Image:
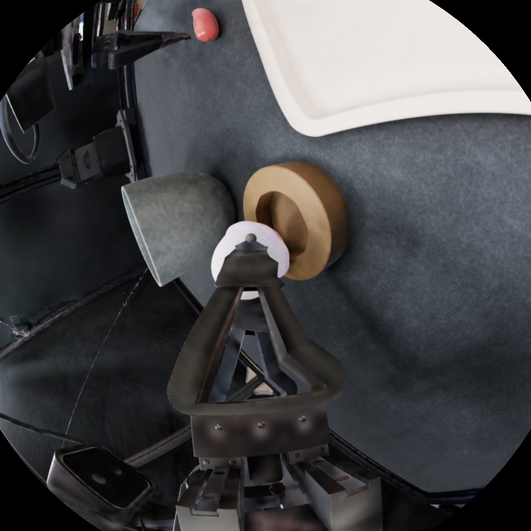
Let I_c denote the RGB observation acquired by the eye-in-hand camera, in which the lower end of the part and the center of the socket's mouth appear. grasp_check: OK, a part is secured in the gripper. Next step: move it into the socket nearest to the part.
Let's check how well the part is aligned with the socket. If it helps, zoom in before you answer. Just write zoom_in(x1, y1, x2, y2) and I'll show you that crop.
zoom_in(200, 140, 370, 310)
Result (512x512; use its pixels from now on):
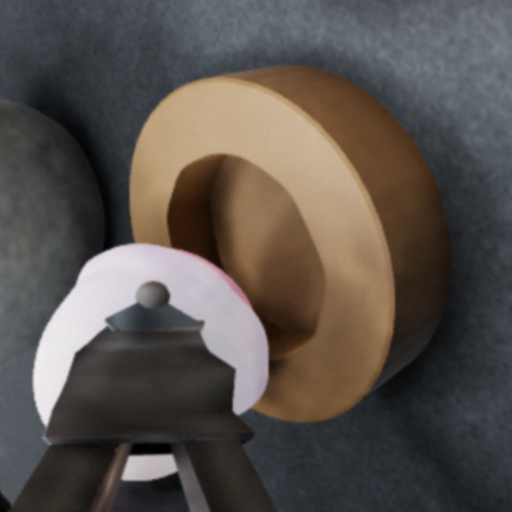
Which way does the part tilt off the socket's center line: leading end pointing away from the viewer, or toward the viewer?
Away
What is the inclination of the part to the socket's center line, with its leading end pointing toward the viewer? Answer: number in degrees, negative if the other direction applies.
-7.0
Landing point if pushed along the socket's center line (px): (218, 291)
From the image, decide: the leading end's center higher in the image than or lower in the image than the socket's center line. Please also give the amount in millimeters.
Lower, 4.3 mm
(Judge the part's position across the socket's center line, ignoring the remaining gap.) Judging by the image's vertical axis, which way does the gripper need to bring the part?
Up
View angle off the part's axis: 53.2°
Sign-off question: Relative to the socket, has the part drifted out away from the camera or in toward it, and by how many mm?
Out away from the camera, 11.5 mm
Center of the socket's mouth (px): (238, 261)
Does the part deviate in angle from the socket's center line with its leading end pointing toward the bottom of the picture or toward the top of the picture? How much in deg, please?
Up, 21.7°
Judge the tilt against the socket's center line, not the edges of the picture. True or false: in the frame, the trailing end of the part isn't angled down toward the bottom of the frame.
False
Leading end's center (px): (192, 304)
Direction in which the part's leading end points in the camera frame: [0.47, -0.71, 0.53]
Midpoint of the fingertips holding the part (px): (146, 388)
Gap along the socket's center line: 8.1 mm
